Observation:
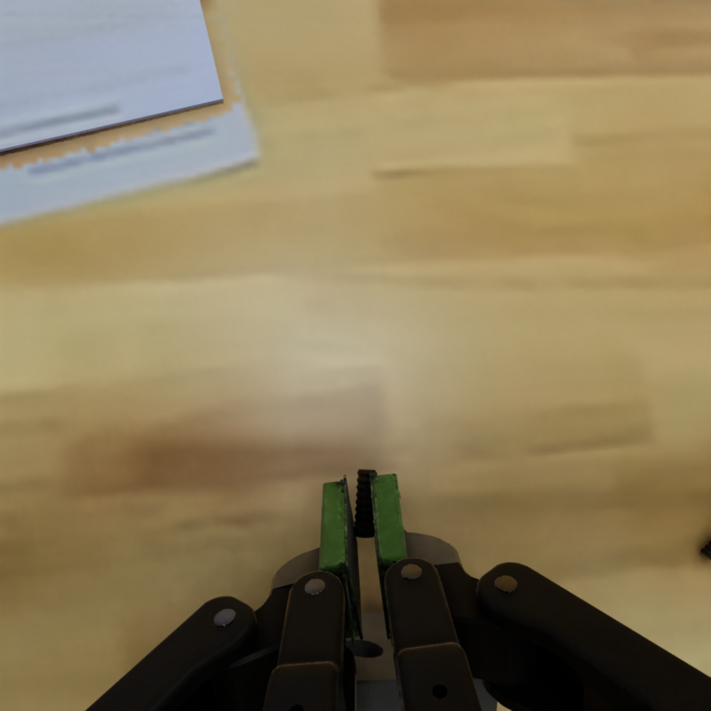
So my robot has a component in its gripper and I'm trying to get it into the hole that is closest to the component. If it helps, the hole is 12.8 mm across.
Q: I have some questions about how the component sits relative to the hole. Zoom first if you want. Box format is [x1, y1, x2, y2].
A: [190, 381, 520, 711]
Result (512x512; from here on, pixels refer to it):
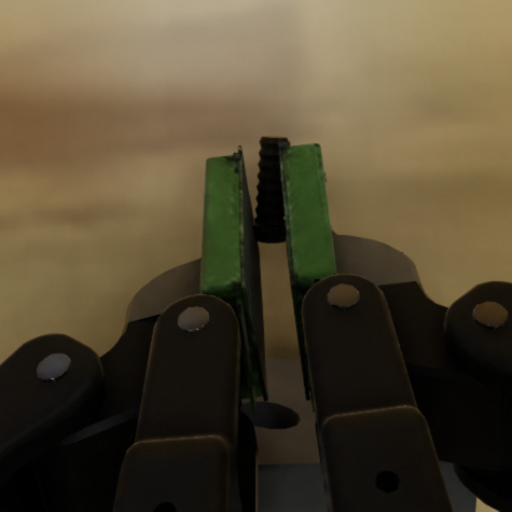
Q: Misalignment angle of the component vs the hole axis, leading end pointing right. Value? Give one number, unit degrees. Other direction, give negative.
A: 3
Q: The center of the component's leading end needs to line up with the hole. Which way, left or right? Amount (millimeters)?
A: 3.2 mm right
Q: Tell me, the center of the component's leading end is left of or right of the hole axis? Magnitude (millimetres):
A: 3.2 mm left
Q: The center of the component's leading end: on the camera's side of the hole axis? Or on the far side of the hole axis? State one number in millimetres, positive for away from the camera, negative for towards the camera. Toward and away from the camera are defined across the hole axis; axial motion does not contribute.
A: -7.9
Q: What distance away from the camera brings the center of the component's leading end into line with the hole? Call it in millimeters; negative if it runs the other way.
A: 7.9
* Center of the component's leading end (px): (268, 241)
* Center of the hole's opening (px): (267, 414)
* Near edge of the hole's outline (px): (266, 428)
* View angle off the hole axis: 69 deg
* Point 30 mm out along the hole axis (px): (284, 254)
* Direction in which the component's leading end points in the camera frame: [-0.06, 0.99, -0.14]
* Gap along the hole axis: 33.6 mm
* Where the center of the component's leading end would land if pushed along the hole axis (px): (248, 429)
